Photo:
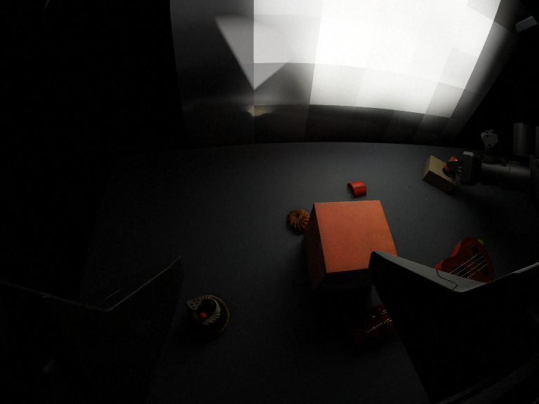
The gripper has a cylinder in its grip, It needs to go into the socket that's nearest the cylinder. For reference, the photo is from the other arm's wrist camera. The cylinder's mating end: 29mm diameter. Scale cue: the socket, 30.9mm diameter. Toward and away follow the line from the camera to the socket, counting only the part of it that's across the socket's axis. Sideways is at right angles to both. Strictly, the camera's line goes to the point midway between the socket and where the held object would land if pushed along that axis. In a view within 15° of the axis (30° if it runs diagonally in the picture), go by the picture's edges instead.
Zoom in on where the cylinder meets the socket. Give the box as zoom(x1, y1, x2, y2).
zoom(410, 140, 510, 240)
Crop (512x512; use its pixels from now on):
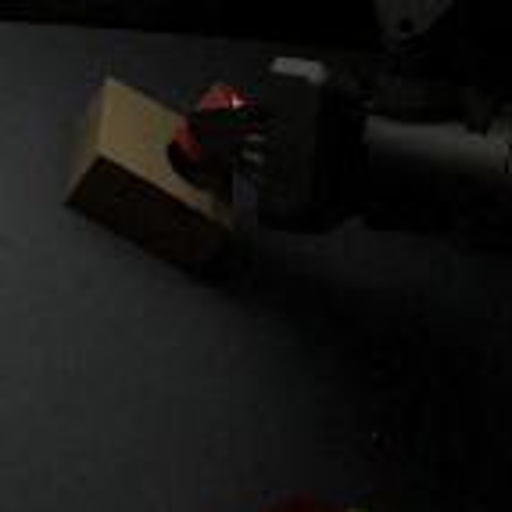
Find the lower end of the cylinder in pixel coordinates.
(196, 153)
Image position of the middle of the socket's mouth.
(193, 165)
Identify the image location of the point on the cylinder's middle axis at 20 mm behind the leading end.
(223, 123)
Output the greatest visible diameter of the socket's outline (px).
66
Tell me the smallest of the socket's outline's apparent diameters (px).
35
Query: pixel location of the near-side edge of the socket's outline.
(182, 179)
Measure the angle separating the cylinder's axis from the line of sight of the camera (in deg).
72
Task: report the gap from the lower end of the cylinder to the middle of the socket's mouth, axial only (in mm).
5.3
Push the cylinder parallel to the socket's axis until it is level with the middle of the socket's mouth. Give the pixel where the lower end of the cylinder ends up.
(190, 161)
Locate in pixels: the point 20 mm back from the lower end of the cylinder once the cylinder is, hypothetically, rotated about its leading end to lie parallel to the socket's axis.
(217, 123)
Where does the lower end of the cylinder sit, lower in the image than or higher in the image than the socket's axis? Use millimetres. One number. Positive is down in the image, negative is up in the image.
-2.1
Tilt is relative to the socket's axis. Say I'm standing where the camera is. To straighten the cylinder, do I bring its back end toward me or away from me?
Toward
